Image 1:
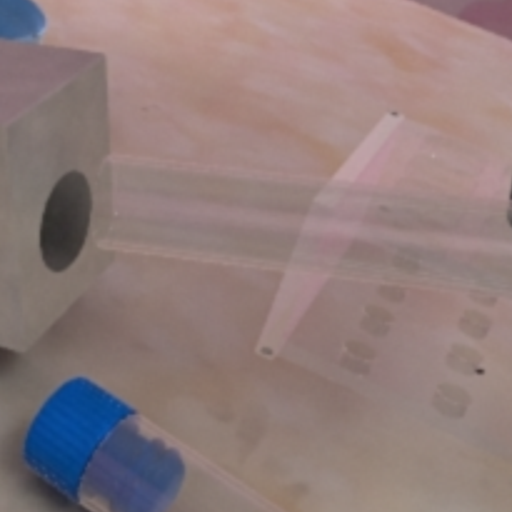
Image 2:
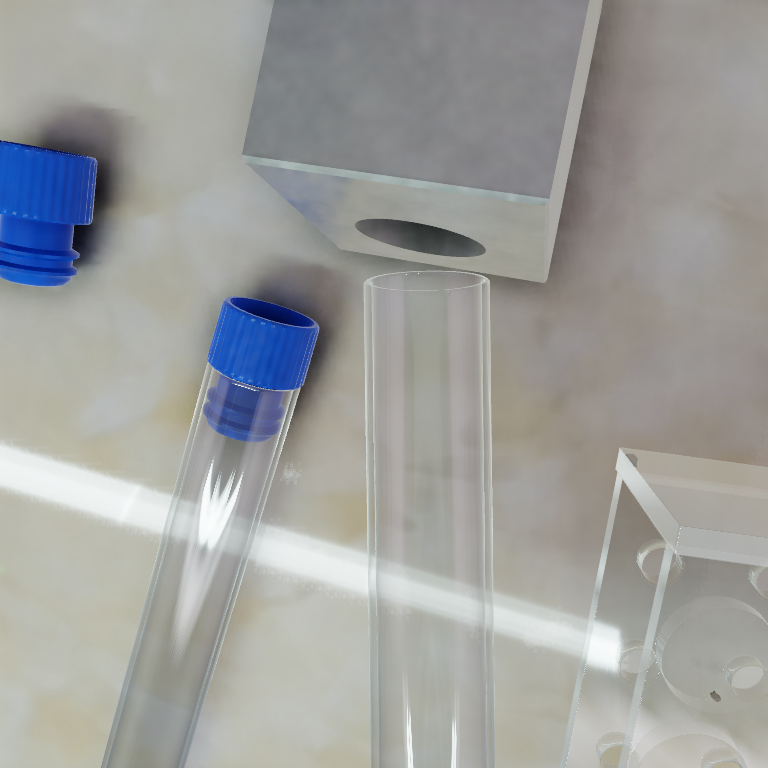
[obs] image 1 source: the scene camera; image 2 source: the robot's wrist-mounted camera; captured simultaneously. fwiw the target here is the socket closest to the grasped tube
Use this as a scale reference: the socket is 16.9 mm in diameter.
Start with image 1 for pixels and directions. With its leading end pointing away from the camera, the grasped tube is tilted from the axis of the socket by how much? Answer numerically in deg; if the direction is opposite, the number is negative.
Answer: -11
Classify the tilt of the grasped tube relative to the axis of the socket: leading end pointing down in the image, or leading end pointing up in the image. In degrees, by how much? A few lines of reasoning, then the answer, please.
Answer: Leading end at [104, 200]
50 mm back along its center line: [425, 239]
If it were straight, that would be at [416, 266]
The difference has a component of 29.6 px up in the image
At about 6.85 px/mm, that's 29.6 / 6.85 = 4.3 mm
Its back end leans asin(4.3 / 50) = 5° that way, so its leading end points down in the image
Final answer: Down, 5 degrees
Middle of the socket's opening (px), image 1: [66, 221]
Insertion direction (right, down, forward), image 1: [-0.89, -0.19, 0.42]
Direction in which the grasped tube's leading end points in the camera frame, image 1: [-0.96, -0.12, 0.24]
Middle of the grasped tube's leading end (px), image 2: [426, 281]
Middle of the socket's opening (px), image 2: [420, 239]
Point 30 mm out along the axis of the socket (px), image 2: [372, 471]
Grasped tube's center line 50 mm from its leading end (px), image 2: [432, 699]
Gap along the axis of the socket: 5.8 mm
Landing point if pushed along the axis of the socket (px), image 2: [435, 234]
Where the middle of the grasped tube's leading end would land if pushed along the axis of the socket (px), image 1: [73, 194]
